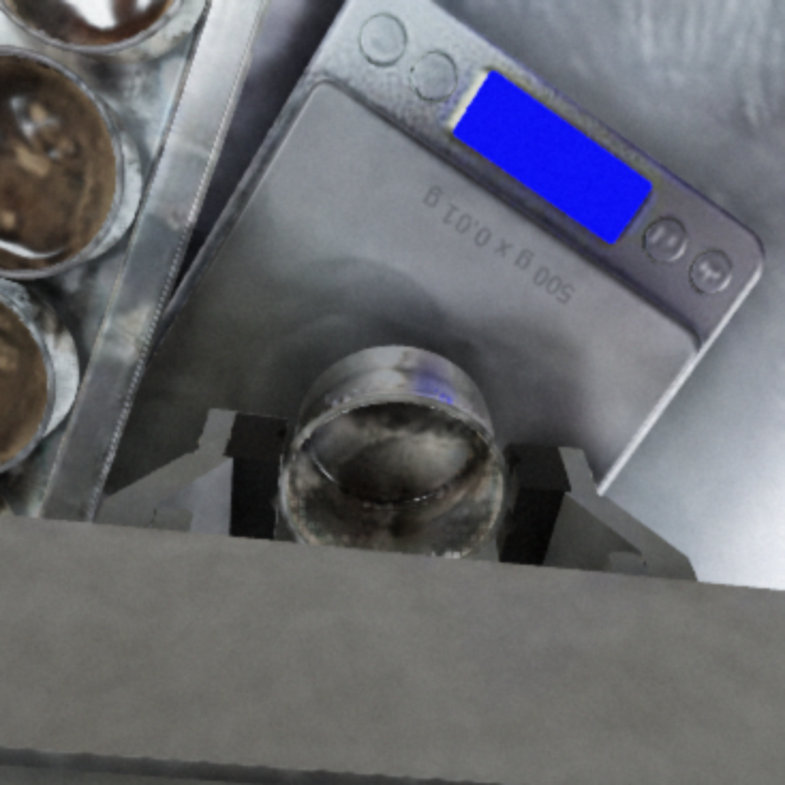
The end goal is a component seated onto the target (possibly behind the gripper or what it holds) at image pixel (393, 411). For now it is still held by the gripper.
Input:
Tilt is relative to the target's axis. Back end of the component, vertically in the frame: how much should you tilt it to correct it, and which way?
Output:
20°, up
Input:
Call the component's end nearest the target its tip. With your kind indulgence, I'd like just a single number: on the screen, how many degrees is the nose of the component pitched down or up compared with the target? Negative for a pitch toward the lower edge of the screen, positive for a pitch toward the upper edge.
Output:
+20°
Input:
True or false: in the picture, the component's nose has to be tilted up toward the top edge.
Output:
False
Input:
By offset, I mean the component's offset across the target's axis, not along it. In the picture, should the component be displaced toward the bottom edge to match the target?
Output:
No
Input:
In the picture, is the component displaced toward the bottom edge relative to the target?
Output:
Yes
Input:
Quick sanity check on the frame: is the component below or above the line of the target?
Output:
Below
